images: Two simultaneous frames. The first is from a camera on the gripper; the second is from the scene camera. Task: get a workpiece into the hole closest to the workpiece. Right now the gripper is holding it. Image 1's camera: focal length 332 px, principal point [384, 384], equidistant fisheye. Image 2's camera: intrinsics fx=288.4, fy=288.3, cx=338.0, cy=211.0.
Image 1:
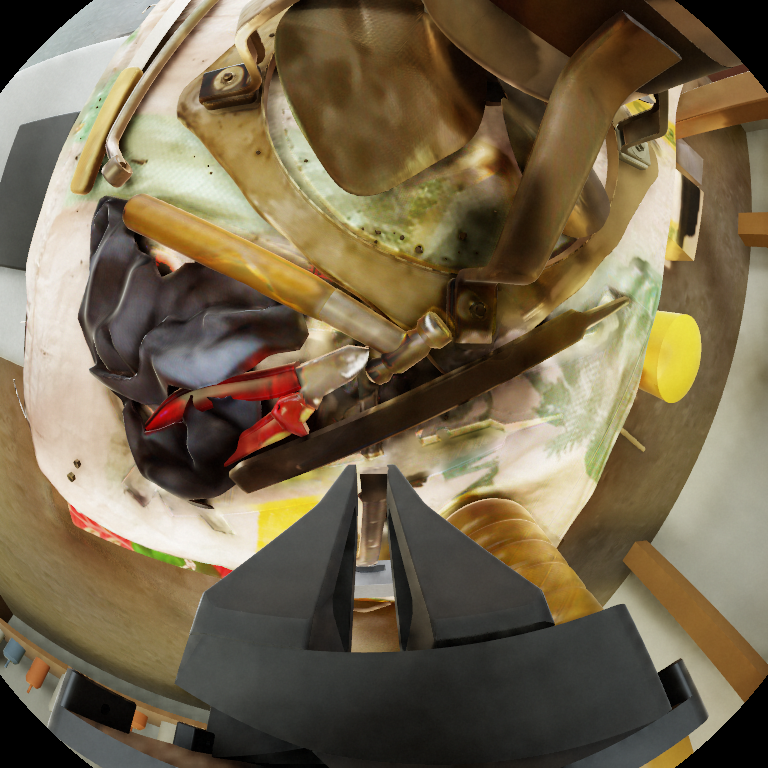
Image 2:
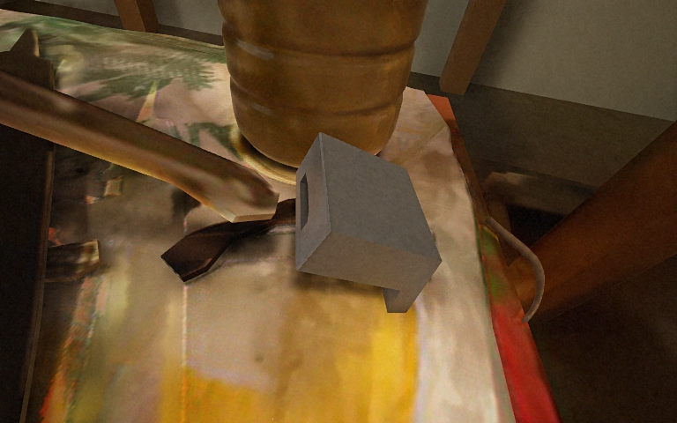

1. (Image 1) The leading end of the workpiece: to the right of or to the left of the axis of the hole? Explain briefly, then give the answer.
Leading end at [363, 564], hole at [370, 568]
Gap along the axis ≈ 7.3 mm
Pushed straight in, it lands at [363, 568]
Its miss has a component of 7.5 px to the left
Scale that way ≈ 1.55 px/mm
Offset = 7.5 / 1.55 = 4.8 mm
So: left
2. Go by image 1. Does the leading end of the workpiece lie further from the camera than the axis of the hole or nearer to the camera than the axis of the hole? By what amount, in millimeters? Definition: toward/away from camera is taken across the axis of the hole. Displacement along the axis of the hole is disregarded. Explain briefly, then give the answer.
Image 1: leading end at [363, 564], hole at [370, 568]
Image 2: leading end at [277, 205], hole at [304, 199]
Let g be the gap along the axis, d the offset away from image 1's camera, and s the offset to the right in image 1
s ≈ -4.8 mm
In image 1 it looks 2.0 mm out along the axis: 0.34 g + 0.94 d + 0.03 s = 2.0
In image 2 it looks 6.0 mm out along the axis: 0.95 g + 0.24 d + 0.19 s = 6.0
Solving: g = 7.4 mm, d = -0.4 mm
So: nearer, 0.4 mm
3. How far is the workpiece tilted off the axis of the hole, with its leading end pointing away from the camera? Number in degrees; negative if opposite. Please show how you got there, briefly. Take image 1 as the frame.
Leading end at [363, 564]
50 mm back along its center line: [364, 540]
If it were straight, that would be at [366, 531]
The difference has a component of 8.9 px nearer to the camera
At about 1.74 px/mm, that's 8.9 / 1.74 = 5.1 mm
Its rear end leans asin(5.1 / 50) = 6° that way, so its leading end points further from the camera
So: +6
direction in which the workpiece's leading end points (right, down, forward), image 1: [-0.06, 0.72, 0.69]
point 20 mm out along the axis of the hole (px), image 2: [231, 176]
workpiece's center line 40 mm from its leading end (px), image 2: [85, 137]
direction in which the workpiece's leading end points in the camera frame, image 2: [0.81, 0.31, 0.50]
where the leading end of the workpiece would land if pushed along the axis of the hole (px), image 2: [303, 212]
